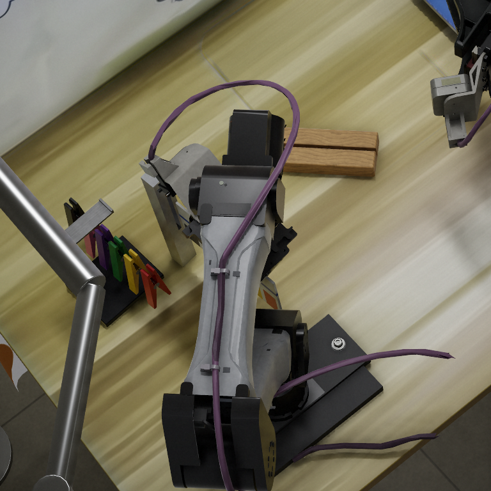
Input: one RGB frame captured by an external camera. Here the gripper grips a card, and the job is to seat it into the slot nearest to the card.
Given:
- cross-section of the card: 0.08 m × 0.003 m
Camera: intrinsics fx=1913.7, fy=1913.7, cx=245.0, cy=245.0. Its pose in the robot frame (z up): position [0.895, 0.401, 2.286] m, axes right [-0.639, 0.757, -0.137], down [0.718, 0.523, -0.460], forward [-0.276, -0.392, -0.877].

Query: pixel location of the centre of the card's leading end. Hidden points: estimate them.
(181, 218)
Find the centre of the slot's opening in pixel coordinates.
(174, 211)
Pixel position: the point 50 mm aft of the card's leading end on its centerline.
(213, 244)
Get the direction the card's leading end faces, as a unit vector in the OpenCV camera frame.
[-0.71, -0.58, 0.40]
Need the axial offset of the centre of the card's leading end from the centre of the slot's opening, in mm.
6.1 mm
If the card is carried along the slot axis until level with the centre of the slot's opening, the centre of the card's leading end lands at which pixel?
(178, 215)
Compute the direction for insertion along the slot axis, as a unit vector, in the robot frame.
[-0.07, -1.00, 0.00]
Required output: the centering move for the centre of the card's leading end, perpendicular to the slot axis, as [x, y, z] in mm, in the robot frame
[3.3, -0.2, 13.6]
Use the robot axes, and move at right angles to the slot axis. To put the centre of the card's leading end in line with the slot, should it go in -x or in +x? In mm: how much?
+x, 3.3 mm
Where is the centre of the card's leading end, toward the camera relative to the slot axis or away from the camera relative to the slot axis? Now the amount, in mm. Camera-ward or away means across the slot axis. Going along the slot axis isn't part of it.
Unclear from this view: probably between 10.0 mm away and 21.0 mm away. I'd look again from closer, or from another side.
